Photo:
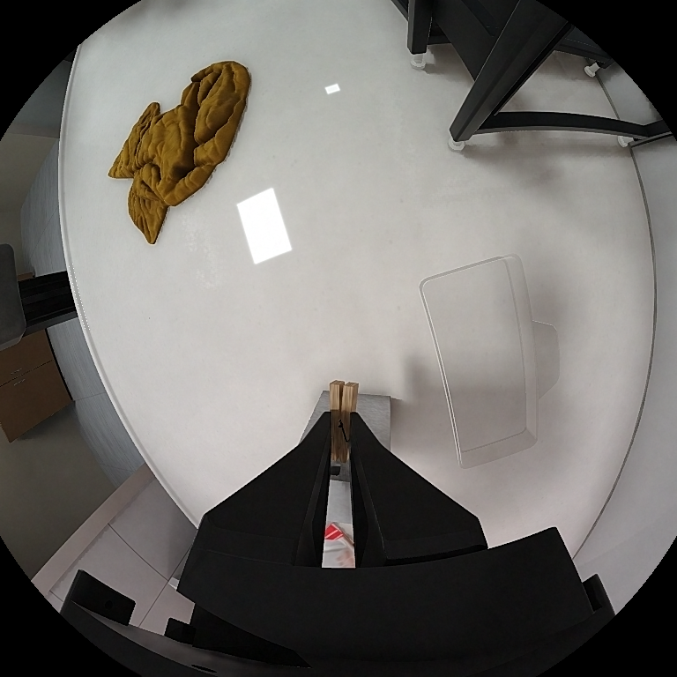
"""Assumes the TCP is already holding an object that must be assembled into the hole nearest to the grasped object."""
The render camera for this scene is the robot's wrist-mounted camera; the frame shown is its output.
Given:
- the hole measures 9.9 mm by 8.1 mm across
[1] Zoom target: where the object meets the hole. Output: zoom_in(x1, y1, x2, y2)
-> zoom_in(290, 390, 390, 490)
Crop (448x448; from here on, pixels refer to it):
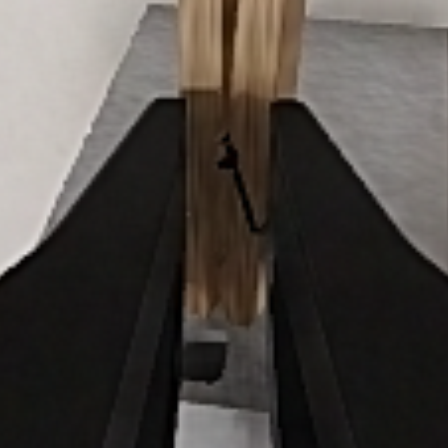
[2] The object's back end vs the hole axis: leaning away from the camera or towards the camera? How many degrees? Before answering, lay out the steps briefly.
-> Leading end at (229, 307)
30 mm back along its center line: (241, 37)
If it were straight, that would be at (235, 65)
The difference has a component of 33.1 px away from the camera
At about 5.53 px/mm, that's 33.1 / 5.53 = 6.0 mm
Its back end leans asin(6.0 / 30) = 12° that way, so its leading end points towards the camera
So: 12° away
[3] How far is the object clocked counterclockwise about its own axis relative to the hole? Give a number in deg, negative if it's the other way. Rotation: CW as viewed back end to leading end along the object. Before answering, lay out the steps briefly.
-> Across its leading end, its midline runs from (193, 299) to (265, 316)
Matched to the hole, that would run from (190, 303) to (268, 311)
So it's rolled about 14° clockwise
So: -14
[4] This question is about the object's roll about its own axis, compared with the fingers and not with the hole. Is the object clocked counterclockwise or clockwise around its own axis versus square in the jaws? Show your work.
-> Across its leading end, its midline runs from (193, 299) to (265, 316)
Square in the fingers, that would run from (189, 306) to (268, 308)
So it's rolled about 22° clockwise
So: clockwise
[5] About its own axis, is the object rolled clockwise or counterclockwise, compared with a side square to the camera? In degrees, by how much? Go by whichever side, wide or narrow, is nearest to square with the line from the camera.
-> 21° clockwise
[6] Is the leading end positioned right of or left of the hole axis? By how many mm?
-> 5.1 mm right
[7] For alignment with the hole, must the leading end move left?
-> yes
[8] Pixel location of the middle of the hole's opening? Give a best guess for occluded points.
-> (179, 352)
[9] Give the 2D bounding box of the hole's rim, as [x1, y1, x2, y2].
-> [129, 322, 230, 383]
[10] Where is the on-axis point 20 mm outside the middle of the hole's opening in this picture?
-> (179, 209)
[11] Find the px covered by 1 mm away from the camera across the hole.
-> 6.5
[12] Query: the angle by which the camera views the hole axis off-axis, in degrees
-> 45
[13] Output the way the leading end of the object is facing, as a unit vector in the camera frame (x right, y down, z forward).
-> [-0.04, 0.99, 0.11]
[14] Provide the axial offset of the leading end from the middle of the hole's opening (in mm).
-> 6.6
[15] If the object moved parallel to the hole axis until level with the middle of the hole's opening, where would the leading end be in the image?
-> (228, 351)
